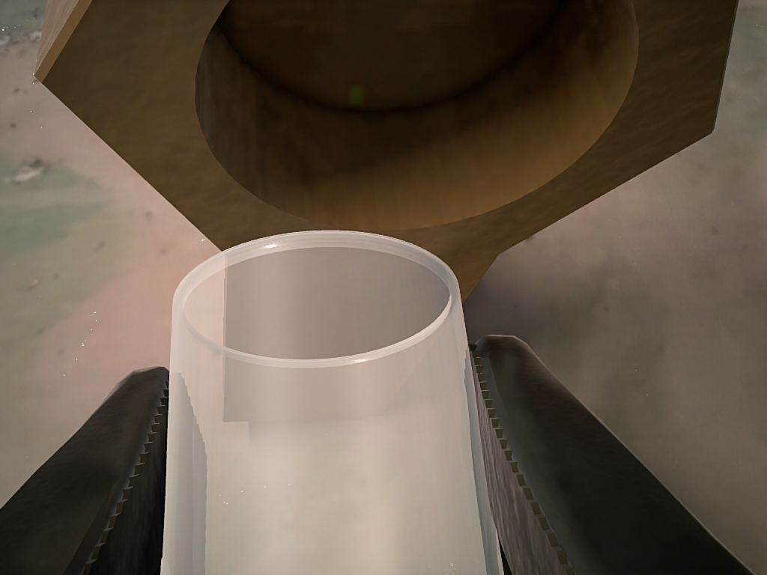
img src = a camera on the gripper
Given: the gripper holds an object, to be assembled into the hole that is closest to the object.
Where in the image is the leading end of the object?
(319, 307)
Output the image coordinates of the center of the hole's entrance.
(417, 111)
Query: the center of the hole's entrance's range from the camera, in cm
5.1 cm
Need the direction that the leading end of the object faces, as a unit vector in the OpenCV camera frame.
[-0.09, -0.87, 0.48]
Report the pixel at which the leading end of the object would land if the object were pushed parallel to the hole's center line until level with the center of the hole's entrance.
(315, 252)
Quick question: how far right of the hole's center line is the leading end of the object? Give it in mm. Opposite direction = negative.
-10
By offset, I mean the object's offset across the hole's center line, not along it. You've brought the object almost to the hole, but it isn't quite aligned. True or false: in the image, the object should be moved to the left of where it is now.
False
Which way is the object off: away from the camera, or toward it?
away
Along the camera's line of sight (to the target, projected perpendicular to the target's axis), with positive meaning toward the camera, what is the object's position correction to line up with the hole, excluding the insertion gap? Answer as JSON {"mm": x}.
{"mm": 18}
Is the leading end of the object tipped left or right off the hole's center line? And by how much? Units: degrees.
Right, 1°
